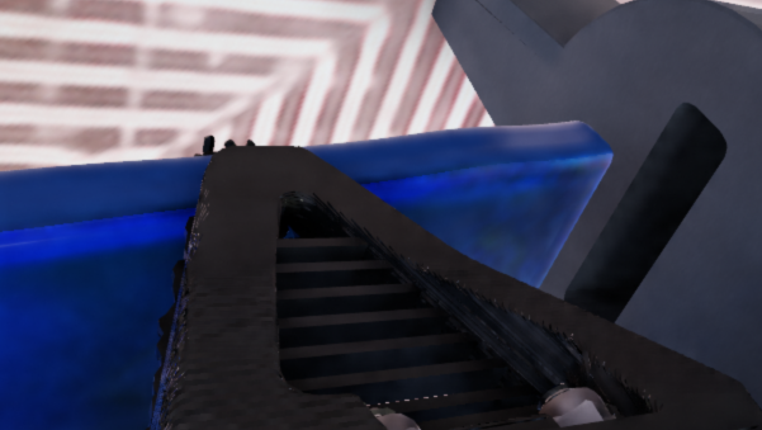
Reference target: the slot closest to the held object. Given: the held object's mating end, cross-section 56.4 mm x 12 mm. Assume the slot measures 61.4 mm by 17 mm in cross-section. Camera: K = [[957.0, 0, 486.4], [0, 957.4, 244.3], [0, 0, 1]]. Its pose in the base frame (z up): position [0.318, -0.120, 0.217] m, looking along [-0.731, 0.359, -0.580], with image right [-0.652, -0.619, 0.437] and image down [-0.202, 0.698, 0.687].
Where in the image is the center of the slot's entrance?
(637, 230)
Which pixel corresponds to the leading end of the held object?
(545, 237)
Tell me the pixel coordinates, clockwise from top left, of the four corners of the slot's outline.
(684, 94), (733, 144), (595, 352), (559, 300)
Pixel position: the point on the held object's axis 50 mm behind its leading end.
(348, 276)
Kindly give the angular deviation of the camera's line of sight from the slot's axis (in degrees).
45°
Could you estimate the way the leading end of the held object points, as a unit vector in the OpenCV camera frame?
[0.73, -0.14, 0.67]
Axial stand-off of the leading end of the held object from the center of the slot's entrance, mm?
23.9 mm
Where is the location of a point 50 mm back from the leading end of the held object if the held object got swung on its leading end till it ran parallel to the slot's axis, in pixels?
(329, 242)
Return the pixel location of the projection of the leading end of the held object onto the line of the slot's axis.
(554, 232)
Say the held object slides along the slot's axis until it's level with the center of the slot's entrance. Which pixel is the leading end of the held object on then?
(628, 235)
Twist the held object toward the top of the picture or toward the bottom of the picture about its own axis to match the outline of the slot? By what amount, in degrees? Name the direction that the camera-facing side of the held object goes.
0°
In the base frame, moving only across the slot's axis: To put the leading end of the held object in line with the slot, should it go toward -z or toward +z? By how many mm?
+z, 1.3 mm
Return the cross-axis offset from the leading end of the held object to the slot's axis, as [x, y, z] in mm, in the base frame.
[0.8, -2.5, 1.3]
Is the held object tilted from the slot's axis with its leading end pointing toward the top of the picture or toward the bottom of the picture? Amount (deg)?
Up, 7°
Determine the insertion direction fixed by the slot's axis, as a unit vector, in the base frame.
[-0.95, -0.31, 0.00]
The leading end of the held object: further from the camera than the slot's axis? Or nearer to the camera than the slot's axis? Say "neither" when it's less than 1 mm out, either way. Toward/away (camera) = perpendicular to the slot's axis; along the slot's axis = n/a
Further
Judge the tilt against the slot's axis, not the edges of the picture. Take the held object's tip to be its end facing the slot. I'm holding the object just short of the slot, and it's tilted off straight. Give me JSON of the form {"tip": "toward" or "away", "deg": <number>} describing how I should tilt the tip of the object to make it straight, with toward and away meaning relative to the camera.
{"tip": "toward", "deg": 7}
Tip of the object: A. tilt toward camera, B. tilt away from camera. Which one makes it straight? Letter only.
A
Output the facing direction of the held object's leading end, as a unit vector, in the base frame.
[-0.94, -0.31, -0.17]
